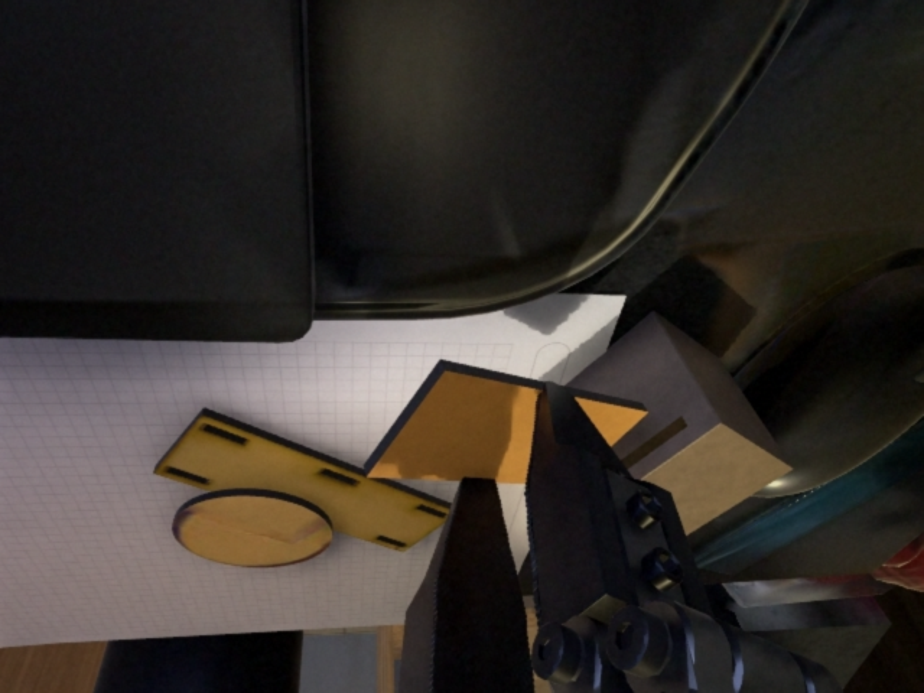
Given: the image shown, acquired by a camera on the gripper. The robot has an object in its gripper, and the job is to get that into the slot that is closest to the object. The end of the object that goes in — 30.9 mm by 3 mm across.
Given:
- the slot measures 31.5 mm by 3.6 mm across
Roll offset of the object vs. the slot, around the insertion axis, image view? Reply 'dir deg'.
ccw 2.5
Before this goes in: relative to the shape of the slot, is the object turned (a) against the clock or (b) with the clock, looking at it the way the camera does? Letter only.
a
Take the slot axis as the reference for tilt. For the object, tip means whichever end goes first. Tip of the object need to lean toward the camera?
Yes
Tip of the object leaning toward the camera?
No
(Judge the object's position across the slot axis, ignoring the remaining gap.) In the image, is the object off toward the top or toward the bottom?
Bottom
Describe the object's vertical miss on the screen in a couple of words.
Too far down
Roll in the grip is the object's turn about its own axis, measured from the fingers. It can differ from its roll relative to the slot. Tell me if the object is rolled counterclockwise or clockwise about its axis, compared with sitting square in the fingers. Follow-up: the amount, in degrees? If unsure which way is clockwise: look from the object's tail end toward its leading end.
0.5 degrees counterclockwise
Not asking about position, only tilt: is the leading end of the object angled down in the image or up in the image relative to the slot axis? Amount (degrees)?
12.6 degrees up
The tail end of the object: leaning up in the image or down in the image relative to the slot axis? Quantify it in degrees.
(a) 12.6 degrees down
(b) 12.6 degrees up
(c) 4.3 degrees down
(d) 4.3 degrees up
a
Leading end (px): (605, 446)
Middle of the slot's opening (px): (637, 455)
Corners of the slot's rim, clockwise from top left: (591, 481), (681, 415), (687, 426), (595, 492)
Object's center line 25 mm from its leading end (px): (535, 437)
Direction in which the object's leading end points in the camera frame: [0.78, 0.18, 0.60]
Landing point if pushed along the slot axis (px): (634, 461)
